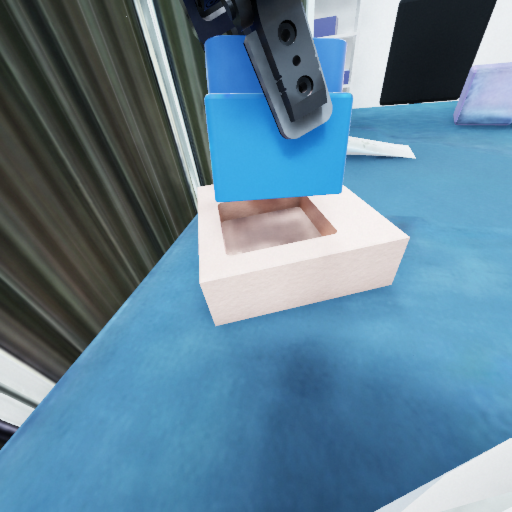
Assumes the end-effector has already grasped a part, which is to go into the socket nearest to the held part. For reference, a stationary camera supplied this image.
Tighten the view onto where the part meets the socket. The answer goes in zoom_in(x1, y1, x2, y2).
zoom_in(160, 60, 420, 320)
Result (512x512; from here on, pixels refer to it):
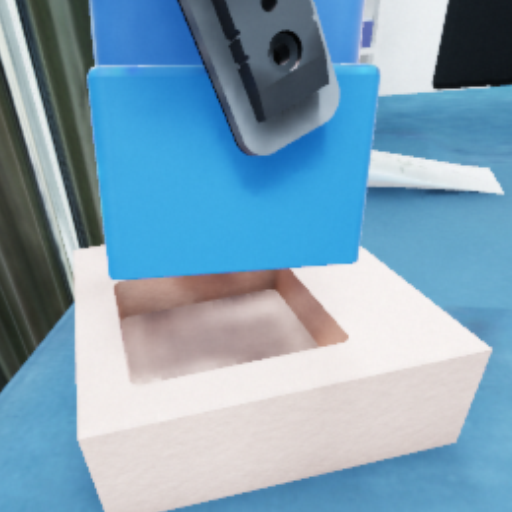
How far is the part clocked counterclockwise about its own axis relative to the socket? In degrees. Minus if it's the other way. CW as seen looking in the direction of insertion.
-1
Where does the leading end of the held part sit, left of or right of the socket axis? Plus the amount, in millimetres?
0.3 mm right
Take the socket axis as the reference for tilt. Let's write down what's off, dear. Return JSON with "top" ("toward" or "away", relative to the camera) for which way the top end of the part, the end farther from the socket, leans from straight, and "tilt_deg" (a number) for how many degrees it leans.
{"top": "away", "tilt_deg": 14}
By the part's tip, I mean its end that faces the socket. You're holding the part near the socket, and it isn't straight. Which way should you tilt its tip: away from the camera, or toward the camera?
away
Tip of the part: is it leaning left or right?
Left.
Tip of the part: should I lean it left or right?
Right.
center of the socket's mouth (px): (215, 307)
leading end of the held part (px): (212, 251)
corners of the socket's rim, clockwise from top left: (112, 282), (275, 252), (353, 340), (130, 387)
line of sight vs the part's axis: 81°
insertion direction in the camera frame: [0.10, 0.76, 0.64]
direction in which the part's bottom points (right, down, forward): [0.03, 0.90, 0.43]
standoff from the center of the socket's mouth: 20.0 mm
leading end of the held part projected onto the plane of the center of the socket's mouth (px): (216, 307)
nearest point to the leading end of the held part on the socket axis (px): (211, 251)
